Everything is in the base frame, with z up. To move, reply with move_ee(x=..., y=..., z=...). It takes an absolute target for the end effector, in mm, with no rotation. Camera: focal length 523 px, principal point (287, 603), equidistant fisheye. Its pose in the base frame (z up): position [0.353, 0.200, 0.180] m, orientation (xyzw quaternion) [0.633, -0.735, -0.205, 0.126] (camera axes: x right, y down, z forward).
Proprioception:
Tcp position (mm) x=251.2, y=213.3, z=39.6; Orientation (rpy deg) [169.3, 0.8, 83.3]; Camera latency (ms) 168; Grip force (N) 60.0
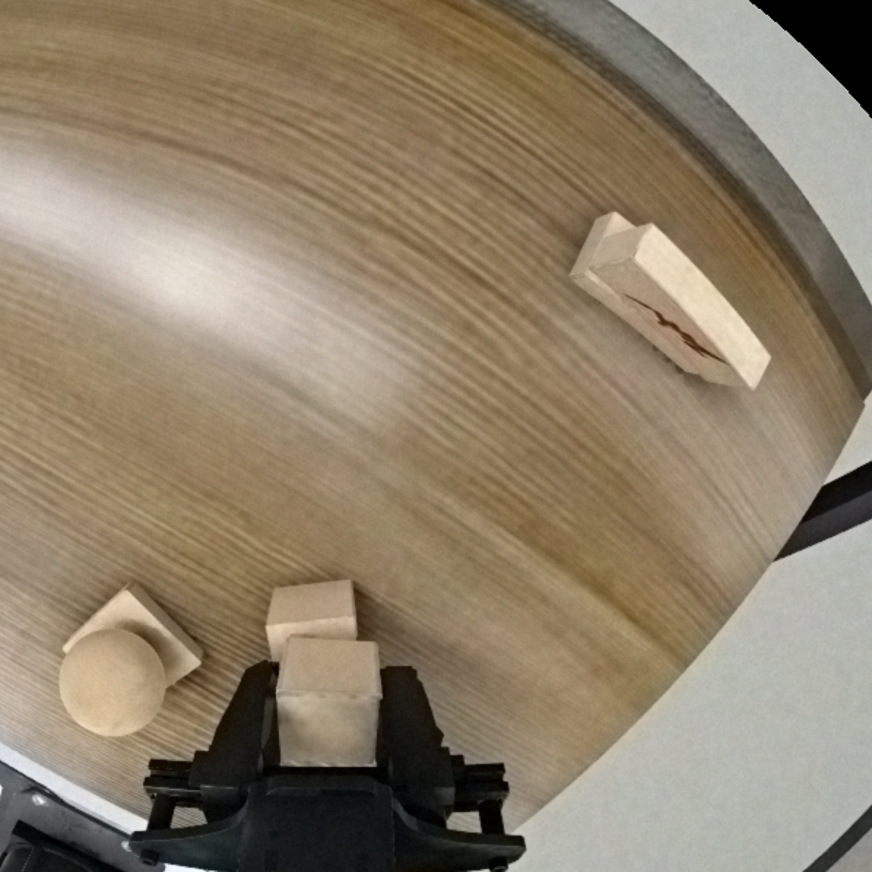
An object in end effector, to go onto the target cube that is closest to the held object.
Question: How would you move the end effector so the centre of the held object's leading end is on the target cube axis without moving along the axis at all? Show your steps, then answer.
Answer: Now at x=251.2, y=213.3, z=39.6
Move by x=7.0, y=4.2, z=0.0
x: 251.2 + 7.0 = 258.2
y: 213.3 + 4.2 = 217.5
z: 39.6 + 0.0 = 39.6
Final answer: move_ee(x=258.2, y=217.5, z=39.6)
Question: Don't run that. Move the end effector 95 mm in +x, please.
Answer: move_ee(x=346.2, y=213.3, z=39.6)
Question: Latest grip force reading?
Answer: 60.0 N
